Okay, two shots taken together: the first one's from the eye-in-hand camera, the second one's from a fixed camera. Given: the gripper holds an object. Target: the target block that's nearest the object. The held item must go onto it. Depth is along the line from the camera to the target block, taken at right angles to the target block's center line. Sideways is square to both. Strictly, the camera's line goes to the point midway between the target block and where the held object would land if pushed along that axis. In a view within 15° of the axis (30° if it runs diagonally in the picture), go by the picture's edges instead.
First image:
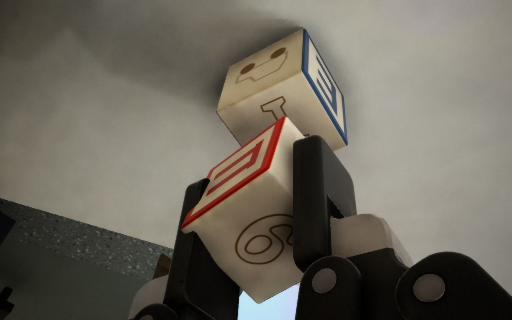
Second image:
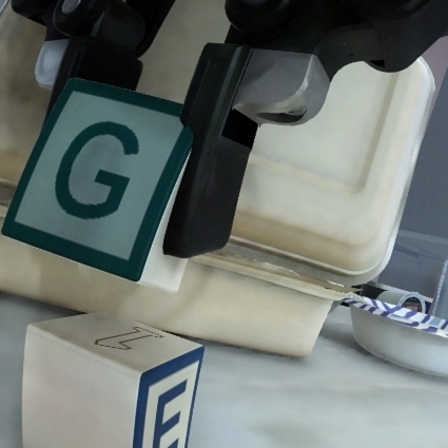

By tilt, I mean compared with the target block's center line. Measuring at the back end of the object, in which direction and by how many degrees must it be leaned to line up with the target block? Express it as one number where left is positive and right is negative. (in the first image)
-5°

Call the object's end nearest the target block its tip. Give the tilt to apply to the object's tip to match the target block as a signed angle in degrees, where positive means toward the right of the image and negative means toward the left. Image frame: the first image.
-5°

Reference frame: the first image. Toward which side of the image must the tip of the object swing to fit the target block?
Left

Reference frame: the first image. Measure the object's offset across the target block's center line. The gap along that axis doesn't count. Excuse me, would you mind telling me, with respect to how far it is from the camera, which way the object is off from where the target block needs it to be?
Too far from the camera

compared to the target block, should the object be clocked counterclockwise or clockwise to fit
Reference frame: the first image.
clockwise

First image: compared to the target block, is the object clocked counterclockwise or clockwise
counterclockwise

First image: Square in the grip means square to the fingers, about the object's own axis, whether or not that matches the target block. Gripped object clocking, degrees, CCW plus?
+13°

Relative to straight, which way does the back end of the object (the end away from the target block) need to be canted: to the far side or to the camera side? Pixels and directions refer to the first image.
Far side
